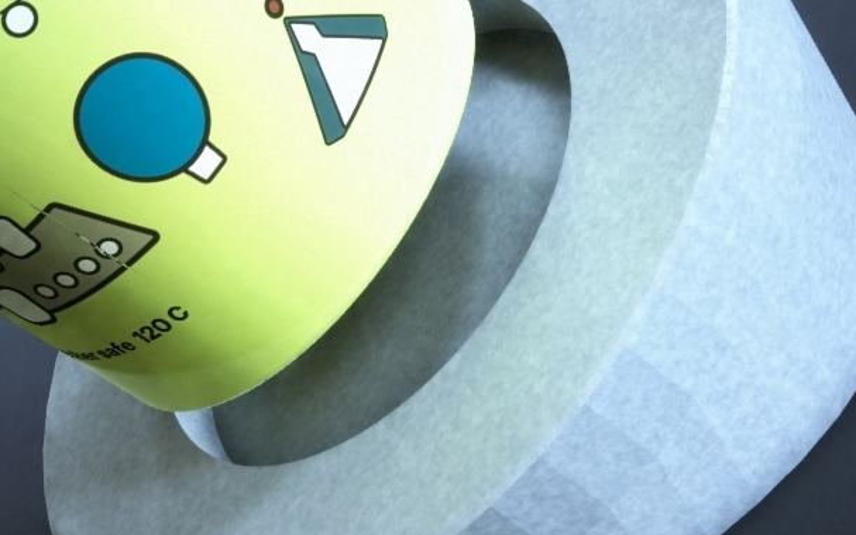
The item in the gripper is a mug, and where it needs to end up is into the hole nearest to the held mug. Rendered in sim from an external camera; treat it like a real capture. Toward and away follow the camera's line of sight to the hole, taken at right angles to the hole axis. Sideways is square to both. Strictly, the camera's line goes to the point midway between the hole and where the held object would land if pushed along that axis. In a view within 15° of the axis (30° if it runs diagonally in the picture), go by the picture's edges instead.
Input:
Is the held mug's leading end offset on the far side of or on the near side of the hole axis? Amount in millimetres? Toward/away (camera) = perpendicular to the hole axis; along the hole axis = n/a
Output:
Far side, 5.8 mm
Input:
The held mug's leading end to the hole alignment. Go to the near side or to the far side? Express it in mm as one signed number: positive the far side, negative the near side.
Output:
-5.8
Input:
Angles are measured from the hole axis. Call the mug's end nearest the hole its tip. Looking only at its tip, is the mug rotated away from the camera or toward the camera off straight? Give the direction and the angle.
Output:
Toward the camera, 5°
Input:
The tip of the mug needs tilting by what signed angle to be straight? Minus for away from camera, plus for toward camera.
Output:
-5°
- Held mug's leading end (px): [294, 186]
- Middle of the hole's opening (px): [357, 222]
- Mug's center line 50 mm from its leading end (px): [48, 11]
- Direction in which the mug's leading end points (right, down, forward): [0.73, 0.50, 0.47]
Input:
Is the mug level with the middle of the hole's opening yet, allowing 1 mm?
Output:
No
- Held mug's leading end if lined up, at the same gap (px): [315, 189]
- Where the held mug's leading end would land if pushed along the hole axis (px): [337, 218]
